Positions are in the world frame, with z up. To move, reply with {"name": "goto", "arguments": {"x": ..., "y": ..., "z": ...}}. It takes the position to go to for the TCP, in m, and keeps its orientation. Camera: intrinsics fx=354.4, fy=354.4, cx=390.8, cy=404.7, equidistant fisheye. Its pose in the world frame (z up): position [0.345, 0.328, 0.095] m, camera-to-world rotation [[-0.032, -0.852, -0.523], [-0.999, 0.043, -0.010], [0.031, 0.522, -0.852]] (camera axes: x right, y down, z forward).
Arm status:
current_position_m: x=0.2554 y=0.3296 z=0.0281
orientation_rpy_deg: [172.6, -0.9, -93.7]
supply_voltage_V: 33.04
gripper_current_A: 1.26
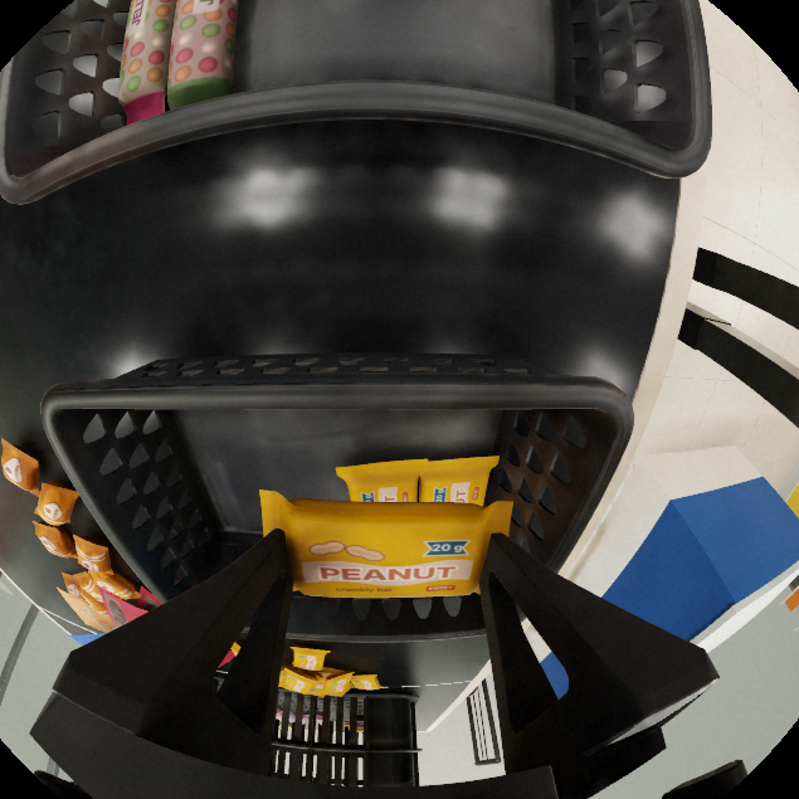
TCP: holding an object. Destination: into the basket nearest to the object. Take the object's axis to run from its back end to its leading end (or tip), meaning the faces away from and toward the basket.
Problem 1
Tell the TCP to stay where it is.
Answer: {"name": "goto", "arguments": {"x": 0.2554, "y": 0.3296, "z": 0.0281}}
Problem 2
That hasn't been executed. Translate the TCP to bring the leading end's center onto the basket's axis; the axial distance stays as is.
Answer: {"name": "goto", "arguments": {"x": 0.2313, "y": 0.3559, "z": 0.0281}}
